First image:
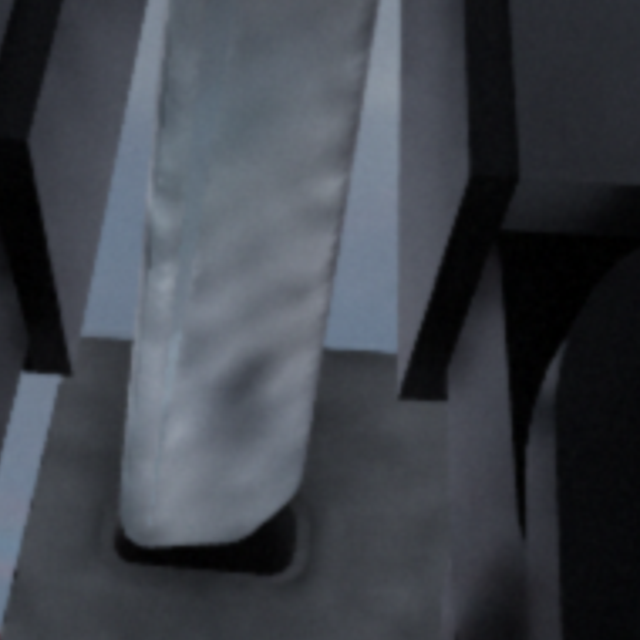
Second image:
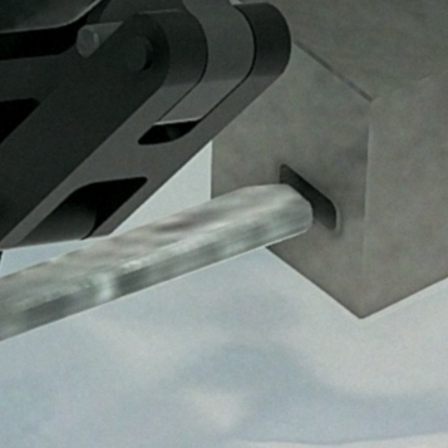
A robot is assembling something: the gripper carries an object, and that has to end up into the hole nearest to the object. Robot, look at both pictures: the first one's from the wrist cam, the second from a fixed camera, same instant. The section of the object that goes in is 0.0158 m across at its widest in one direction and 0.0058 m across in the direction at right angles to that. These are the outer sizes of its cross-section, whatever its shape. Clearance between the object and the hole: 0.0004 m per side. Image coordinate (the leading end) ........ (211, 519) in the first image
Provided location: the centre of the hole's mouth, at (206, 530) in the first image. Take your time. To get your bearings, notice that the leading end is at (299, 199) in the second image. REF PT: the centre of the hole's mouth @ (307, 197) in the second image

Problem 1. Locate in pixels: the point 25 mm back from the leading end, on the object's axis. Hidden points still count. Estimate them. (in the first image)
(230, 355)
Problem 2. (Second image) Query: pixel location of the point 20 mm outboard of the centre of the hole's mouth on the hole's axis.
(216, 236)
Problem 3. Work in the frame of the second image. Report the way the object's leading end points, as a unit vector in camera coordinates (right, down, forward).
[0.78, -0.31, 0.54]
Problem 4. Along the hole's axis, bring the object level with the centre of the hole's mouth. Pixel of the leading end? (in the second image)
(306, 196)
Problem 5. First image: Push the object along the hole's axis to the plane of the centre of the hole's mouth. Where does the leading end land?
(210, 529)
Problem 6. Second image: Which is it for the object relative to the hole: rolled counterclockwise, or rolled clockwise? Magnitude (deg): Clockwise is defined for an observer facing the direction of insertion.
counterclockwise, 15°
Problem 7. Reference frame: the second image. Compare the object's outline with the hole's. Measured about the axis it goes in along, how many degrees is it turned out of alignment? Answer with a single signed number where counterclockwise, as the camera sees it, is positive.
+15 degrees
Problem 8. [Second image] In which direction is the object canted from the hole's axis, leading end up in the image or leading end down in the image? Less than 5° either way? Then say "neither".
neither
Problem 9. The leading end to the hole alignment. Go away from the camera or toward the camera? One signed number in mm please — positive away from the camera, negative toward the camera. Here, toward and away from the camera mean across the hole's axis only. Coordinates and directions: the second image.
-0.3
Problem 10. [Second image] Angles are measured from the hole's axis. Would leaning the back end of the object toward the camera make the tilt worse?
Yes
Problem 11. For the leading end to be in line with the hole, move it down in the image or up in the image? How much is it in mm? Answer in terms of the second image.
down, 0.2 mm
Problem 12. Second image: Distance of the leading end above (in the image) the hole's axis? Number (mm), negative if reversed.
+0.2
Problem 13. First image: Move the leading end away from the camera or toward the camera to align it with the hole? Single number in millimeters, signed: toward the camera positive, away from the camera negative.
+0.1
